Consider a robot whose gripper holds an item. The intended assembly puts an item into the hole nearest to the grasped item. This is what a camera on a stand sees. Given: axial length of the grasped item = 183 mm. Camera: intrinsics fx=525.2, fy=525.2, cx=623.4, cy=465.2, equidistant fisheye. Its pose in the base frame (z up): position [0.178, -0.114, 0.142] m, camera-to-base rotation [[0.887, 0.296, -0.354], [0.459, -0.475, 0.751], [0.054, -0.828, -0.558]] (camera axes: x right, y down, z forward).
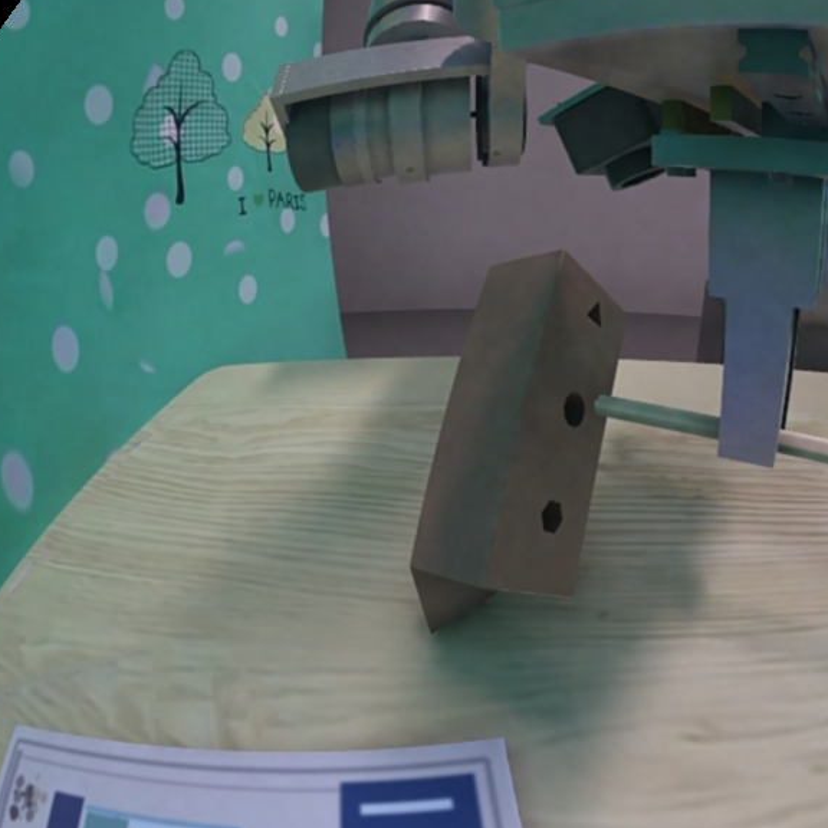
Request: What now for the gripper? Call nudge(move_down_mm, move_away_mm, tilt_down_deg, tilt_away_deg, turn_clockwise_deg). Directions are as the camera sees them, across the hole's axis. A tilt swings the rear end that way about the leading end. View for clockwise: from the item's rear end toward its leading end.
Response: nudge(1.5, -1.2, -10, -8, 0)
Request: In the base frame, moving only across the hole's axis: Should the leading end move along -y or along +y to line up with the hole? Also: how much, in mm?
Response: -y, 1.7 mm
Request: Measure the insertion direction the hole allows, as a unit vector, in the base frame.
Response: [-0.96, 0.00, -0.27]
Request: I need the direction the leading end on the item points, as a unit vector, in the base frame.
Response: [-1.00, -0.06, -0.06]
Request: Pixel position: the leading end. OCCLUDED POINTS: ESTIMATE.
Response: [597, 404]
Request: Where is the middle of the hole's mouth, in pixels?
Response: [574, 409]
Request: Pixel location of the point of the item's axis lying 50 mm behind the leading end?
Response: [761, 437]
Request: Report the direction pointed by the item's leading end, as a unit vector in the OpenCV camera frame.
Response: [-0.91, -0.21, 0.34]
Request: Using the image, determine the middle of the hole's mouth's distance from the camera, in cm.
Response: 16.2 cm
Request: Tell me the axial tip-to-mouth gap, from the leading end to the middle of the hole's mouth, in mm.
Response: 7.8 mm
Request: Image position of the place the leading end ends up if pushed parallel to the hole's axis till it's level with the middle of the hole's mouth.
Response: [576, 404]
